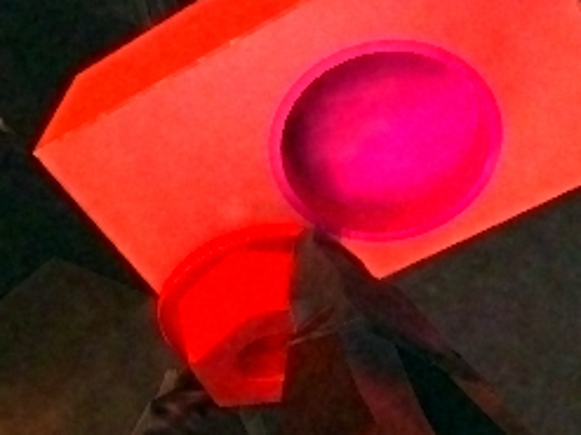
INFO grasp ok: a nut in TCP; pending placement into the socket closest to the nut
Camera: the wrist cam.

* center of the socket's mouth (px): (385, 147)
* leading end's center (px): (256, 292)
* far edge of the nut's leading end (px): (264, 349)
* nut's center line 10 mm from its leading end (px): (268, 340)
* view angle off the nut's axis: 52°
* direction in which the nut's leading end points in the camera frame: [-0.24, -0.56, 0.79]
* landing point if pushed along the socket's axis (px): (257, 242)
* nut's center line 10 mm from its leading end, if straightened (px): (255, 334)

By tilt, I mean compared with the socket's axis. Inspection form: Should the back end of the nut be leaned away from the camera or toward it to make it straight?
The back end should be leaned 11° toward the camera.

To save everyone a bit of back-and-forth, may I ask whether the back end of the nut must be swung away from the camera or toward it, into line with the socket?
Toward

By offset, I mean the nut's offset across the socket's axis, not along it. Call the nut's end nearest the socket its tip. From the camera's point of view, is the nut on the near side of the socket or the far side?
The far side.

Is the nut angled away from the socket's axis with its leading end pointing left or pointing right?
left

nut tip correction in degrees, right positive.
11
